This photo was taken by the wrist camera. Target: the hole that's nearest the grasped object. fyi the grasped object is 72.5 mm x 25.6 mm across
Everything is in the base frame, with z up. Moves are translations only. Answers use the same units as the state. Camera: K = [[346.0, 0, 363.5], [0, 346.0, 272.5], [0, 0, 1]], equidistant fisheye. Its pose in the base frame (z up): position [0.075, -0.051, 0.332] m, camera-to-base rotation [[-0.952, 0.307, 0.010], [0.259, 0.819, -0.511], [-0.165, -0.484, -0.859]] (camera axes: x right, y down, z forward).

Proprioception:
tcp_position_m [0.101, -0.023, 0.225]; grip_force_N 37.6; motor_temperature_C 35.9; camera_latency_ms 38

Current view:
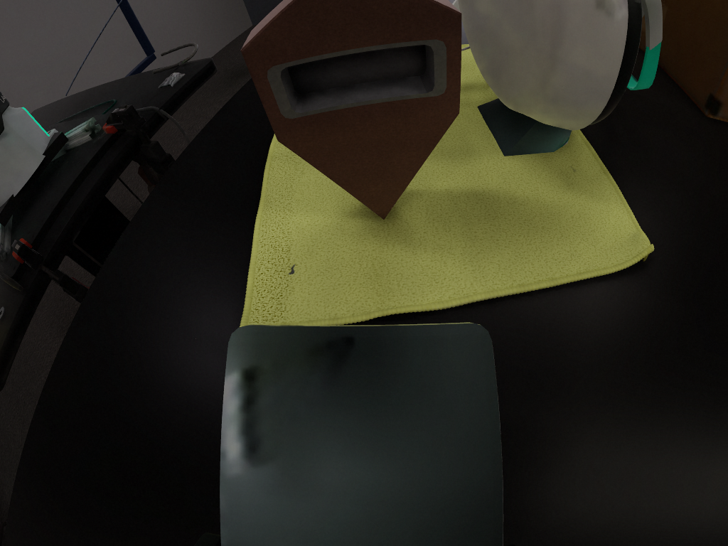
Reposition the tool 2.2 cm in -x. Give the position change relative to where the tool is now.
[-0.022, 0.000, 0.000]
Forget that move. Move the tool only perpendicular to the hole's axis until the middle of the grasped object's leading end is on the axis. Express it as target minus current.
[-0.010, 0.002, 0.009]
